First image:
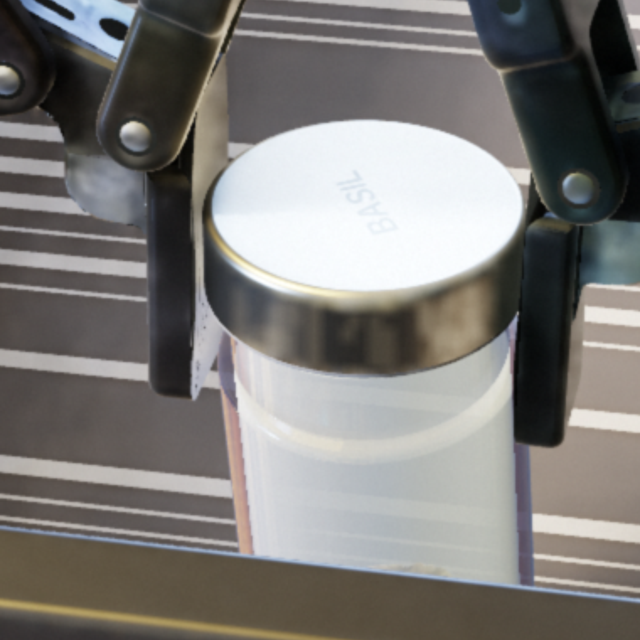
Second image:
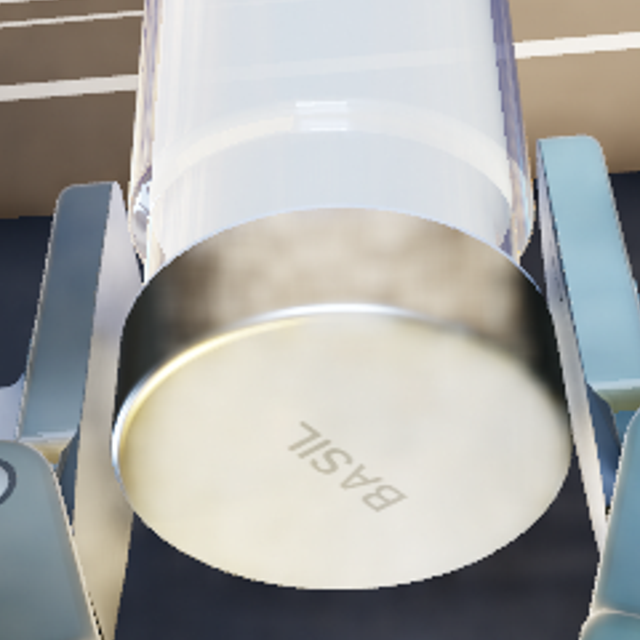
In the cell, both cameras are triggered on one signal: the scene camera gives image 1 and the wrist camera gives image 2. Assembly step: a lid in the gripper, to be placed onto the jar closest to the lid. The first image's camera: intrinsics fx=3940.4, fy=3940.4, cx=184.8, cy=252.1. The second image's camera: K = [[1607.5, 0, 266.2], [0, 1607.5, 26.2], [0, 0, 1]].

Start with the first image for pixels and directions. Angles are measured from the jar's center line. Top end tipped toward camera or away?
away

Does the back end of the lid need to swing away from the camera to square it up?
No

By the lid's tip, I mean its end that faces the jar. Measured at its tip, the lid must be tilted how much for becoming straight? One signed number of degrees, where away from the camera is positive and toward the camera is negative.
+9°

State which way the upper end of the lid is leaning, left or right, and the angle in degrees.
Right, 4 degrees

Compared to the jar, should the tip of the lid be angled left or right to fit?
Right.

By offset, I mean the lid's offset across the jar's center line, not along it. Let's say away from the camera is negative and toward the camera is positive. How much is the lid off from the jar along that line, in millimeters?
+1.8 mm

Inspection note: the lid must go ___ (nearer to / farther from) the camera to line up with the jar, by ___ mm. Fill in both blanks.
Farther from, 1.8 mm

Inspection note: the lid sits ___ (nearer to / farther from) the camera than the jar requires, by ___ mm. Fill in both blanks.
Nearer to, 1.8 mm
